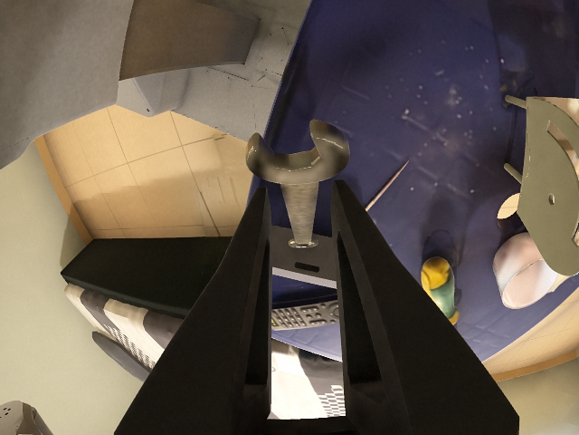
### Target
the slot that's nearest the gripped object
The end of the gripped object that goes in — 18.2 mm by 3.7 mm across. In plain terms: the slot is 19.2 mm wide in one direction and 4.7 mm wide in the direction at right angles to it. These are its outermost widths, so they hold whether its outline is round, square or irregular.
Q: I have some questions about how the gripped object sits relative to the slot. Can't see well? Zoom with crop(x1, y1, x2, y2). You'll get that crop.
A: crop(250, 170, 390, 310)
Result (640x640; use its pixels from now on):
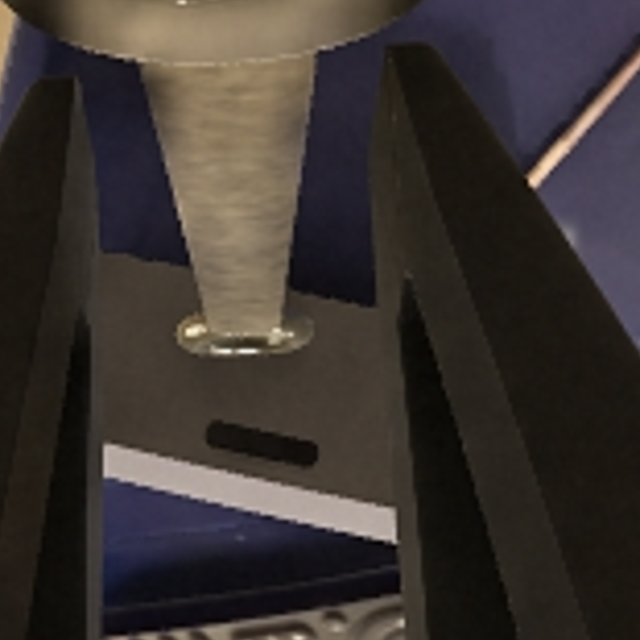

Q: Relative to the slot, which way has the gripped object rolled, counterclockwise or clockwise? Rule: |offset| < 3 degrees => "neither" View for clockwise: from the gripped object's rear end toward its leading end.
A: counterclockwise

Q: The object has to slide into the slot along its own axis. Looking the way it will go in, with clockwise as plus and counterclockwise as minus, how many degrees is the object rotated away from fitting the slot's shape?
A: -16°

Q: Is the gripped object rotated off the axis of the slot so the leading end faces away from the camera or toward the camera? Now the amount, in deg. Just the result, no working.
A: away, 14 degrees

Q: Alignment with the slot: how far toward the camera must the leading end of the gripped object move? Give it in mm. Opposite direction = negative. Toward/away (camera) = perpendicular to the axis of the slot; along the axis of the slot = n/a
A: 4.8

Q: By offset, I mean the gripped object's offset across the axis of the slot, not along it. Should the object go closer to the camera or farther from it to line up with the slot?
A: Closer

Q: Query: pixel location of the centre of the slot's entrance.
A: x=261, y=444

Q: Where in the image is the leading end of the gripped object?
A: x=245, y=344

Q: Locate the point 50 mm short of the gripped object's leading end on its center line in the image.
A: x=240, y=260

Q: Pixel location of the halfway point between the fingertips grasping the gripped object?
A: x=229, y=113

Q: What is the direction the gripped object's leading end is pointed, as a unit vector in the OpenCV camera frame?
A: [0.06, 0.27, 0.96]

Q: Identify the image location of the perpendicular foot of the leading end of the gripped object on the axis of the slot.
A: x=261, y=375

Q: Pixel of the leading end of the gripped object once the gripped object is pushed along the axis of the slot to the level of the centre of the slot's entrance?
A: x=248, y=416

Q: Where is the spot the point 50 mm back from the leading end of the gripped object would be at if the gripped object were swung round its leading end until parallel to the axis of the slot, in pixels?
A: x=237, y=150

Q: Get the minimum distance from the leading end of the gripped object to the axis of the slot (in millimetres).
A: 5.2 mm
